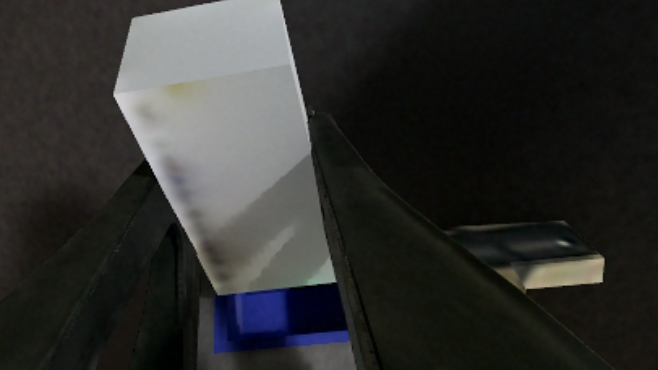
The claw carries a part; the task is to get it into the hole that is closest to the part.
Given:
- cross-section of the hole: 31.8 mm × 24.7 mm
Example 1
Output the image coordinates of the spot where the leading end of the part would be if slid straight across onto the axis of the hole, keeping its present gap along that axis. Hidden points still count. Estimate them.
(275, 258)
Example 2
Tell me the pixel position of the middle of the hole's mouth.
(284, 290)
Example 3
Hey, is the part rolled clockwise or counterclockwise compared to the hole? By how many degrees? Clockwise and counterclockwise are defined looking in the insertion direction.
1 degree counterclockwise
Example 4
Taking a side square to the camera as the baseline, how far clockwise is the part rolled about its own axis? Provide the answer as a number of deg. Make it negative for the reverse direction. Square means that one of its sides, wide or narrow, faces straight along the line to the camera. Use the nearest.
+8
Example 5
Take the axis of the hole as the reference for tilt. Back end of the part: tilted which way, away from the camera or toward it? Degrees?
Toward the camera, 2°
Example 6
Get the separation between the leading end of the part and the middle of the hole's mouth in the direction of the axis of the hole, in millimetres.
15.6
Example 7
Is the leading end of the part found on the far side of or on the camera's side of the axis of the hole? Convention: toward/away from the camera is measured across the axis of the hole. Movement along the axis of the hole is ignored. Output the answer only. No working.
Far side
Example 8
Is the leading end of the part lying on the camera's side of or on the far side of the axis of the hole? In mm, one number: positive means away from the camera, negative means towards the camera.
+4.0
